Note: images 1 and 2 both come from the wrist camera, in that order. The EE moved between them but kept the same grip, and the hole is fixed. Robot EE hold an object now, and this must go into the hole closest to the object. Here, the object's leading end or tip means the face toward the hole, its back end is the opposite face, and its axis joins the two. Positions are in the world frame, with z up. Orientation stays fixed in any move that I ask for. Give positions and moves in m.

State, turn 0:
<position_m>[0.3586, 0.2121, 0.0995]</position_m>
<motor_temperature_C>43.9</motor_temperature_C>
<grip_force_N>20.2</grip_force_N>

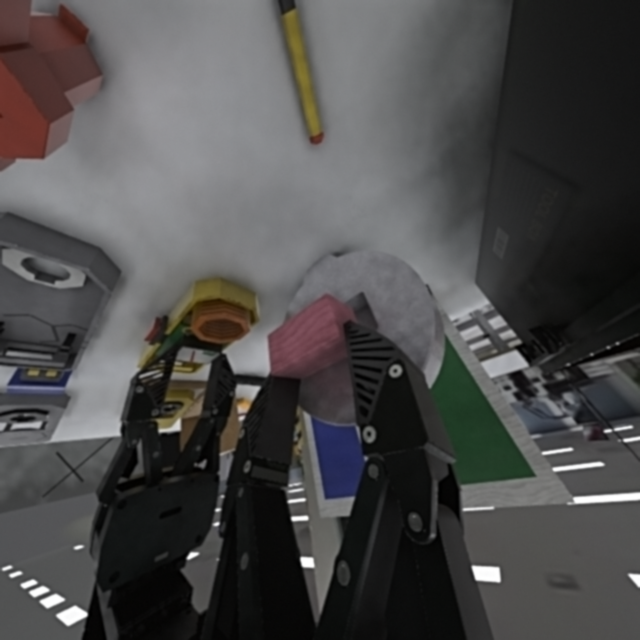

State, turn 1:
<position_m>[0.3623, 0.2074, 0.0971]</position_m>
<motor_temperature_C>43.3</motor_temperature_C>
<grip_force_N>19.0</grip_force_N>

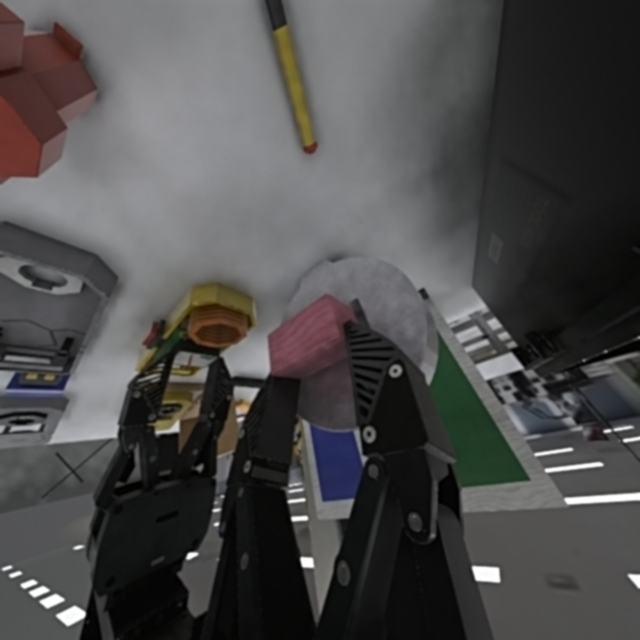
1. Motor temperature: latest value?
43.3 C
